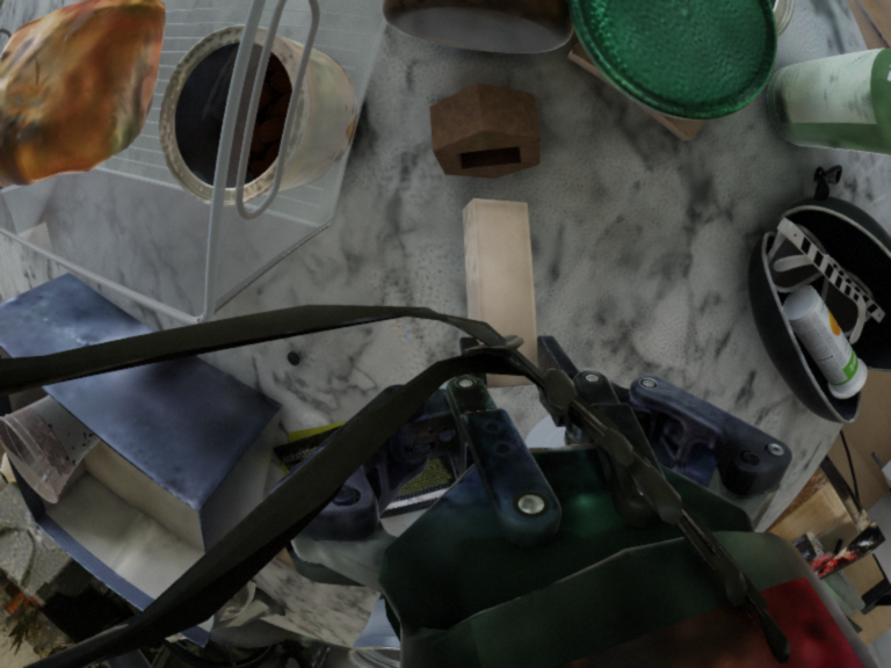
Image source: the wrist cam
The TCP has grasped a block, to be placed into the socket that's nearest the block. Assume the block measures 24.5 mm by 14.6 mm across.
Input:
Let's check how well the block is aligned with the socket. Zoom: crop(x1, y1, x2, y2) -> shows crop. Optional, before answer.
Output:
crop(310, 70, 700, 460)
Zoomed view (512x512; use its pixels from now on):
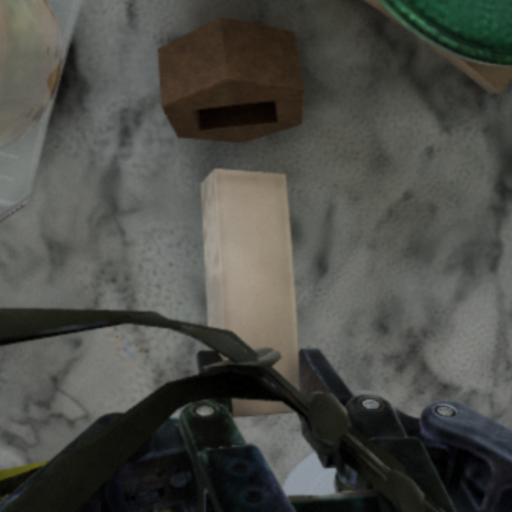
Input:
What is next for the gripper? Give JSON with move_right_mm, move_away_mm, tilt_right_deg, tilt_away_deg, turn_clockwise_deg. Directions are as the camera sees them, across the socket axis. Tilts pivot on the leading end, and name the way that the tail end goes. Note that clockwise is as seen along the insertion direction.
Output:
{"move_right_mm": 0.1, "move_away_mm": -3.0, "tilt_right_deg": 1, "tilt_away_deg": 1, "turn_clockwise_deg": -26}
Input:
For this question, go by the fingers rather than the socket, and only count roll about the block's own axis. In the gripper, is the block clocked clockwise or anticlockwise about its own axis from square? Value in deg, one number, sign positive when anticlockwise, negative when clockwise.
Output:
-13.0
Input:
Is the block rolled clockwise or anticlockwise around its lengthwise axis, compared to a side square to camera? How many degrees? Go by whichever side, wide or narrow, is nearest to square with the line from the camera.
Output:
Clockwise, 22.7 degrees
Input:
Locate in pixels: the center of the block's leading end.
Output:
(242, 178)
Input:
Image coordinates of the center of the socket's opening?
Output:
(236, 115)
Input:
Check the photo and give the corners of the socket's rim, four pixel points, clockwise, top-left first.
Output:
(191, 110), (276, 100), (277, 122), (199, 130)
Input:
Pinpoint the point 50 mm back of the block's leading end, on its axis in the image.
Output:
(252, 331)
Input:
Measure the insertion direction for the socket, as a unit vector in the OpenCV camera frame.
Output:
[-0.07, -1.00, 0.02]
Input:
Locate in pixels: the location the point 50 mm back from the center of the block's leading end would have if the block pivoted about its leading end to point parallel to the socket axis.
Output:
(255, 331)
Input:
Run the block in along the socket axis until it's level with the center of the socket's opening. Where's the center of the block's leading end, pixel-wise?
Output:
(236, 119)
